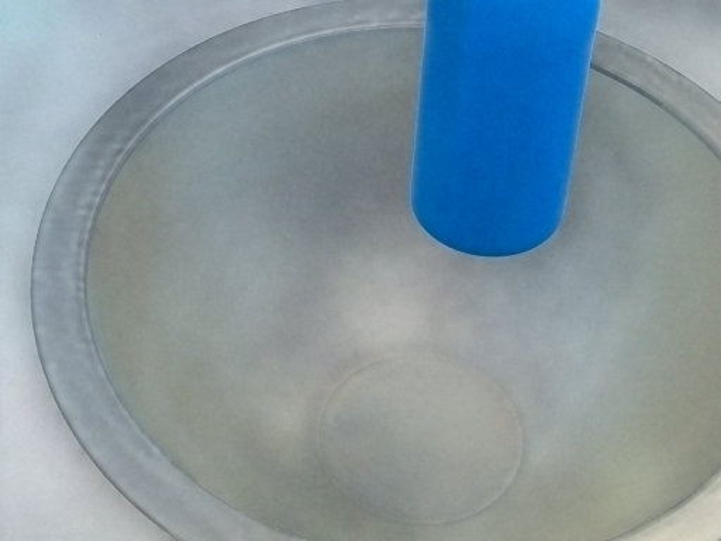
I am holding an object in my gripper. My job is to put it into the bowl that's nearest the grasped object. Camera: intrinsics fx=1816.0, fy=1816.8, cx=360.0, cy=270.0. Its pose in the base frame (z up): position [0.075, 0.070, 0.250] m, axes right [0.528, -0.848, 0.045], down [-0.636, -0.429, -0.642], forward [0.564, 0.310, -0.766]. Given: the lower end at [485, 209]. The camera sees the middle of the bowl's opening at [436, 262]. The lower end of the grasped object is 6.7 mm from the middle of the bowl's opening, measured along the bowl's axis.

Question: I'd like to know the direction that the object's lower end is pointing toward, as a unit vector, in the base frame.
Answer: [-0.08, -0.05, -1.00]
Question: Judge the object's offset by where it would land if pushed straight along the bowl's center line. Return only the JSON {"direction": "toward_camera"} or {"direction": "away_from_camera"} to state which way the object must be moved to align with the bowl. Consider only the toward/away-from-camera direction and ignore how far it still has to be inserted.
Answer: {"direction": "toward_camera"}
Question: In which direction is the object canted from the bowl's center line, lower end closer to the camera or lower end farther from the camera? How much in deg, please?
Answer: 5° closer
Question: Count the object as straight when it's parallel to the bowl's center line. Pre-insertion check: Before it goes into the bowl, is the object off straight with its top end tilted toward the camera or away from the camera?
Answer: Its top end is tilted 5° away from the camera.
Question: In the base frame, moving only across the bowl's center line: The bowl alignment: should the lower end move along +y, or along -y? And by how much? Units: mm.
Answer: 4 mm +y
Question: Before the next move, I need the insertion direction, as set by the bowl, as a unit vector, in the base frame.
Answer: [0.00, 0.00, -1.00]
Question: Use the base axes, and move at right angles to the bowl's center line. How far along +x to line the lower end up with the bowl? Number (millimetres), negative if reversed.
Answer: -13
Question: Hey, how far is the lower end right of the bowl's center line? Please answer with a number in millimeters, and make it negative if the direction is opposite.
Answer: 9
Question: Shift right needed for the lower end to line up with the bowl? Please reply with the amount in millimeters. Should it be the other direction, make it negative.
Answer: -9
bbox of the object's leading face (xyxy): [411, 159, 560, 262]
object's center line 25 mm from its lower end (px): [498, 115]
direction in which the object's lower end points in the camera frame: [-0.05, 0.71, 0.70]
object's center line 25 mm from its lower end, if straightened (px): [498, 123]
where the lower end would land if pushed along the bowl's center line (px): [482, 230]
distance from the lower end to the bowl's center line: 13 mm
